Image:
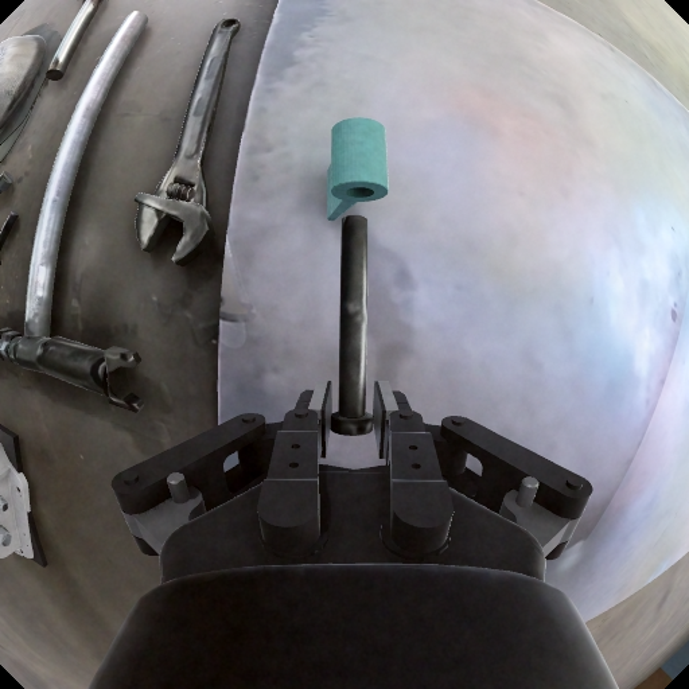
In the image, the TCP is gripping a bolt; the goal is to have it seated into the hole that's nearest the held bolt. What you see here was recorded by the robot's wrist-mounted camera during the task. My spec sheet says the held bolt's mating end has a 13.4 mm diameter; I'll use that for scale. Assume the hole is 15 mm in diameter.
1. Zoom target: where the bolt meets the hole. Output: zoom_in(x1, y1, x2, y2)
zoom_in(260, 170, 440, 350)
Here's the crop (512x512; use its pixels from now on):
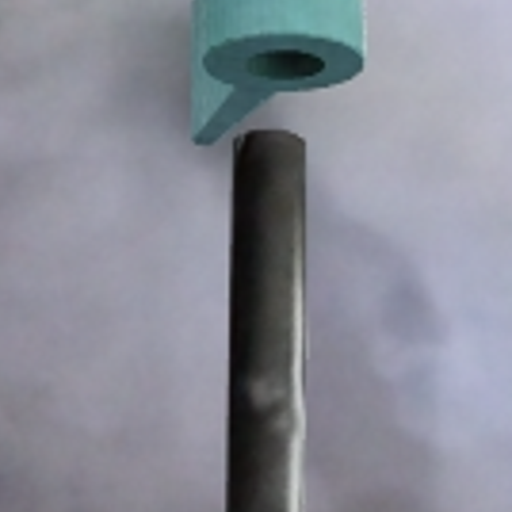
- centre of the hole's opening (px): (284,65)
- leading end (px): (269,140)
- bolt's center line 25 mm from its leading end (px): (268,275)
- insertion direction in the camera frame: [-0.01, -1.00, -0.09]
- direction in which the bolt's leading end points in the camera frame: [0.01, -1.00, -0.03]
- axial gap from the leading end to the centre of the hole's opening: 15.5 mm
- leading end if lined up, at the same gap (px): (285,143)
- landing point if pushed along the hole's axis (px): (268,61)
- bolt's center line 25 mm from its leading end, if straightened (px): (270,277)
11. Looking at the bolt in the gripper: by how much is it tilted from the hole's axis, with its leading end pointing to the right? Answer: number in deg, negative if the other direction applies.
1
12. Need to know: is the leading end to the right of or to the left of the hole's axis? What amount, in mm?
2.9 mm left
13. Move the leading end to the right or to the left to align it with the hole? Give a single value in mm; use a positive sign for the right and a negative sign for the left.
2.9
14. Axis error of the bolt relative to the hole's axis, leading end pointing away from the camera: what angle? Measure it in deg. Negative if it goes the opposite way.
4
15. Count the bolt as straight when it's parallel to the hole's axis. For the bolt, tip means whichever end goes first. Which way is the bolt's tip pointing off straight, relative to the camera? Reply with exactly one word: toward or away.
away
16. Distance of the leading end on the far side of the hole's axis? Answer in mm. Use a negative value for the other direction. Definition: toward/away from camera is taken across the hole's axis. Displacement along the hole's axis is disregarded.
-2.0
